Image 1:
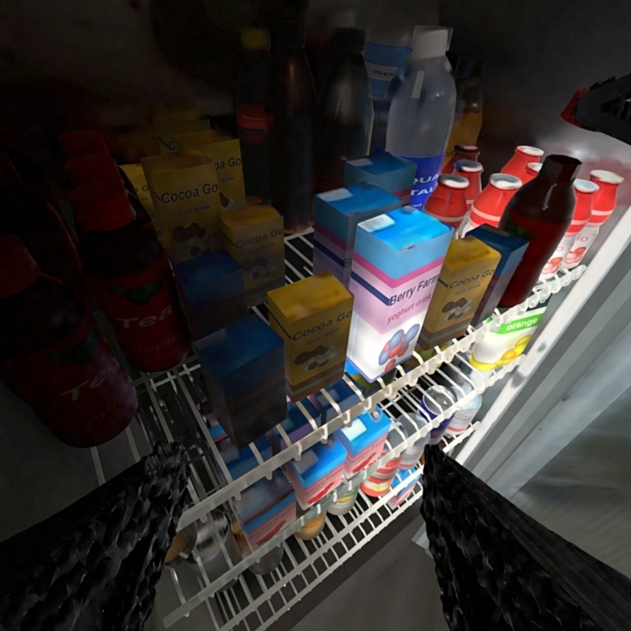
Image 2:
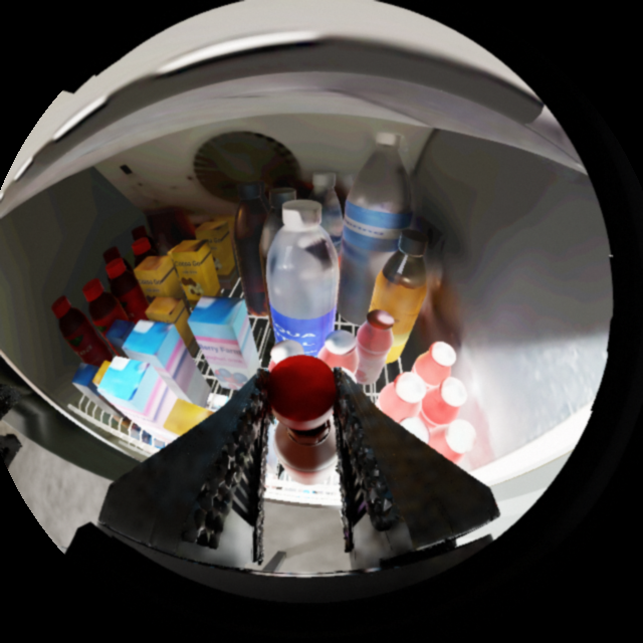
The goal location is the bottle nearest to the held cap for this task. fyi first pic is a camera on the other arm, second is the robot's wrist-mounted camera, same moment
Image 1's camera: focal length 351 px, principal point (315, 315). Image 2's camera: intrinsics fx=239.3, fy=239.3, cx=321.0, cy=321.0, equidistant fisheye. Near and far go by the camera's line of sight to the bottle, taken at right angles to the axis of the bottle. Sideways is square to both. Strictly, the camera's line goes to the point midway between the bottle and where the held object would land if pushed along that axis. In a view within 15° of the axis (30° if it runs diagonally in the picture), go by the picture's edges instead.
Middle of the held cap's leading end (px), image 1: (582, 121)
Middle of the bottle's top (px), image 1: (563, 159)
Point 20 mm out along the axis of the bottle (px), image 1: (578, 130)
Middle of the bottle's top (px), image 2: (307, 417)
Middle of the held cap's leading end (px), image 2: (302, 397)
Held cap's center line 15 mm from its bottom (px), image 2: (301, 386)
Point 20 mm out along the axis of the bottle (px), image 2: (307, 402)
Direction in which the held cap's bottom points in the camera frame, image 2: [-0.05, 0.57, 0.82]
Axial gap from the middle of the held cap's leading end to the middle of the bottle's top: 26.1 mm
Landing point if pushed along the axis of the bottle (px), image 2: (303, 418)
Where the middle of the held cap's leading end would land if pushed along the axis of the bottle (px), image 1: (563, 160)

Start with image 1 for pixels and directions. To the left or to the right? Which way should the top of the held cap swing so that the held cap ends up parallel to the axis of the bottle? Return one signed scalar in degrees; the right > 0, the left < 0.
-10

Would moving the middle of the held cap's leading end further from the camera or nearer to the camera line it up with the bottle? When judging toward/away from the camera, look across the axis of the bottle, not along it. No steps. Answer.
Further

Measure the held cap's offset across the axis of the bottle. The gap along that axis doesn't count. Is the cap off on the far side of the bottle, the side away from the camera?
No

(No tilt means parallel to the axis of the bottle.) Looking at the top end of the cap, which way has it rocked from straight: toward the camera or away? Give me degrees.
Toward the camera, 2°

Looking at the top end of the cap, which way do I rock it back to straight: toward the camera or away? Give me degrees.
Away from the camera, 2°

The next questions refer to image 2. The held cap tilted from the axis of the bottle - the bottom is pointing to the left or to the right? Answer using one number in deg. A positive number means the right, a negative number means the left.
0
